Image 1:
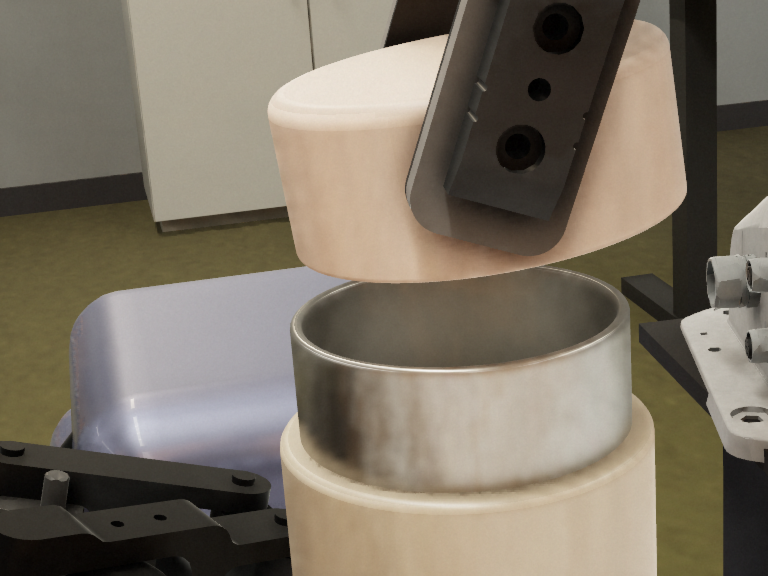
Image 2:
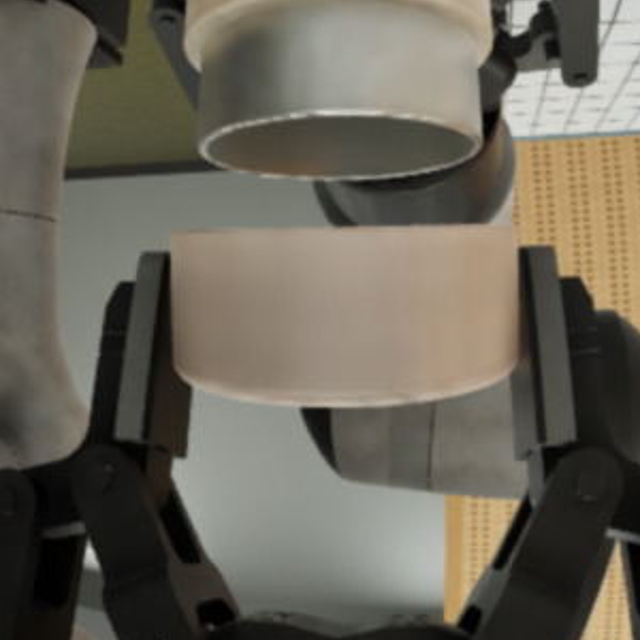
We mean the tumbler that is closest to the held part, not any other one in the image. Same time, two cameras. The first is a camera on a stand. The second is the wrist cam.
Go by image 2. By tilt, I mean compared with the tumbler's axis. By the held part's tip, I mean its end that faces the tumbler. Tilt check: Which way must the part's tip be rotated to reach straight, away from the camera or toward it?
The tip must be rotated 6° away from the camera.

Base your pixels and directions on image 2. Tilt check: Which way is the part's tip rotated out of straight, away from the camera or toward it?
The tip is rotated 6° toward the camera.

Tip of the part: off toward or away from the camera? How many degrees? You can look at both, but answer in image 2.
Toward, 6°

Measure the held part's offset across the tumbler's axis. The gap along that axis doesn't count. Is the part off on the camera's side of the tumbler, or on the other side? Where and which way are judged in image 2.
the camera's side

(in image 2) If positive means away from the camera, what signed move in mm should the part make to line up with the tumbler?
+6 mm

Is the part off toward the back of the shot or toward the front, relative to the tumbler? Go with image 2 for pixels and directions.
Toward the front
